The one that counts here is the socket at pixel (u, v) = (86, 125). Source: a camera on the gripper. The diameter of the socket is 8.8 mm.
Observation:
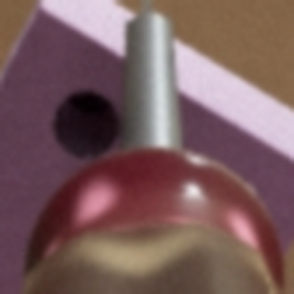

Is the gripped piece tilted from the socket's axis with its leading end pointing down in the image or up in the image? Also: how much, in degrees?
4° up
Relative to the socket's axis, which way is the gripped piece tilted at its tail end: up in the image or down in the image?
Down
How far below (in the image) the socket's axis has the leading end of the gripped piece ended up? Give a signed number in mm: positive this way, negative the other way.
-15.2
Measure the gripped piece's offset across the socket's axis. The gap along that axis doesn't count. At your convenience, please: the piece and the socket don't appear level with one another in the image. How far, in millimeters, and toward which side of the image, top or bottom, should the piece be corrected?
Toward the bottom, 15.2 mm
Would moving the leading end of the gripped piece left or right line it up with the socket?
Left
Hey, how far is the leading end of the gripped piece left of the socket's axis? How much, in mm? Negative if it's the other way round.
-8.3
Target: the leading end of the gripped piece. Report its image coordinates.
(148, 21)
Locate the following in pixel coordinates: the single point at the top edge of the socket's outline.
(86, 91)
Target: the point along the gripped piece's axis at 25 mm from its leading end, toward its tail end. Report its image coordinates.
(149, 63)
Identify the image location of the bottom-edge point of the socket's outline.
(87, 159)
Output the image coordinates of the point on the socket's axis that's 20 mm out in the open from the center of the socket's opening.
(82, 152)
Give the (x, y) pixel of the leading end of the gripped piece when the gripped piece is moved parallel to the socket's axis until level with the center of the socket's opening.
(148, 7)
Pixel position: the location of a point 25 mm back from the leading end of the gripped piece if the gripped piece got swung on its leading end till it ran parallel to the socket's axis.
(150, 47)
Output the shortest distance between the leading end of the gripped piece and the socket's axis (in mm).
17.3
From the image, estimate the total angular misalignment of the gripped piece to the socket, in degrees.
4
